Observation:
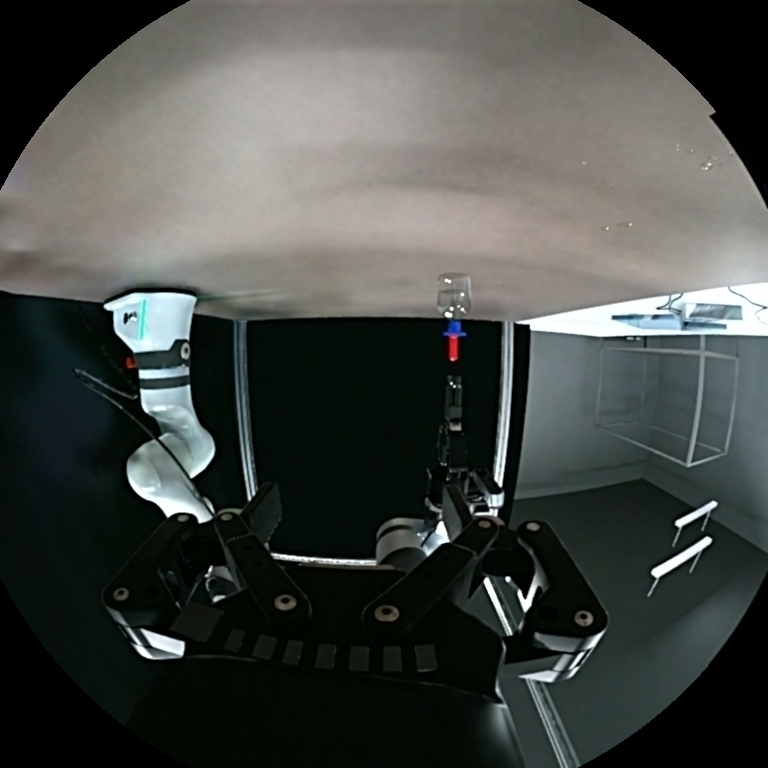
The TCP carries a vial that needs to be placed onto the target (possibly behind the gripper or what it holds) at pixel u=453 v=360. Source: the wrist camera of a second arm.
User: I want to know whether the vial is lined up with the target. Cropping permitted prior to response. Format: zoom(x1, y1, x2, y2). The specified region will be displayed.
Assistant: zoom(400, 330, 500, 430)
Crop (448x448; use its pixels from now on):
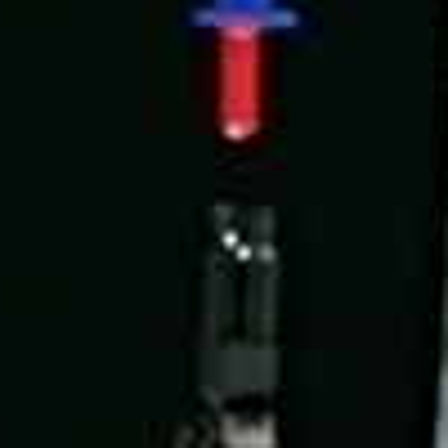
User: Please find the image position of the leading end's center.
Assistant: (244, 206)
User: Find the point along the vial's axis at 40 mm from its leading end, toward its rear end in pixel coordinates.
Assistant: (239, 310)
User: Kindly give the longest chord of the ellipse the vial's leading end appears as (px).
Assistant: 61 px
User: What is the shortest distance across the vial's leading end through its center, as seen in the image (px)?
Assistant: 5 px
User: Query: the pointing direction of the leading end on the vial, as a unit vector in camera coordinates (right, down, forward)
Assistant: [0.01, -0.99, -0.11]
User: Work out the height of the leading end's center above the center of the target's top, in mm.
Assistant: 27.2 mm
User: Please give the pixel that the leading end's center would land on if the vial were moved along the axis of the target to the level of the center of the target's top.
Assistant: (245, 135)
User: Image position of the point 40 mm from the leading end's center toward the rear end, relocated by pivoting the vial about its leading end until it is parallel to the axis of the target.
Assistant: (240, 310)
